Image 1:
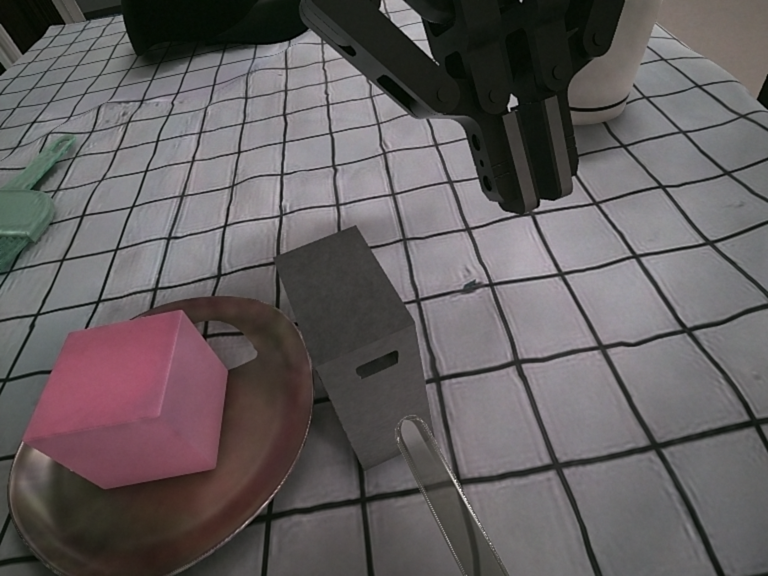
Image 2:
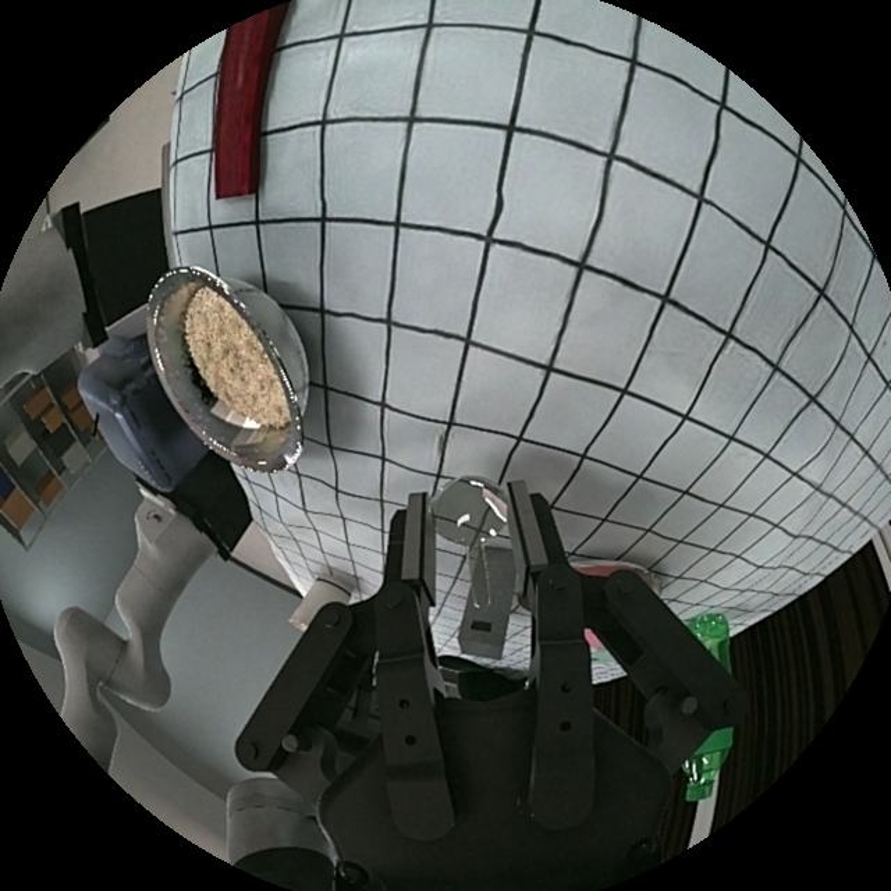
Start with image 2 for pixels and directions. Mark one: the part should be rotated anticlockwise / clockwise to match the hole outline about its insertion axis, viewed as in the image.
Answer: clockwise
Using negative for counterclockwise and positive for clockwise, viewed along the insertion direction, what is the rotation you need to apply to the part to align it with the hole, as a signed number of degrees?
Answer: +19°
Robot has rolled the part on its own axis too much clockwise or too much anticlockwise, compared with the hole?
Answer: anticlockwise
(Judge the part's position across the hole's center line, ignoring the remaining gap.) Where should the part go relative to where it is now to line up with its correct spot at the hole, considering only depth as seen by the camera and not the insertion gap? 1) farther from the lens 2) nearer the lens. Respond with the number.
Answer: 2
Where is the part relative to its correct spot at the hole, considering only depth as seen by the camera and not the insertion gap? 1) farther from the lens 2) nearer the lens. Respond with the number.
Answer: 1
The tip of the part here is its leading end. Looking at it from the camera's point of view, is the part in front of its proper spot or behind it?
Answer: behind
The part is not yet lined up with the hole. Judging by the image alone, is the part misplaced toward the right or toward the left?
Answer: Toward the right
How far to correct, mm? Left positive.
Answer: 1.6 mm
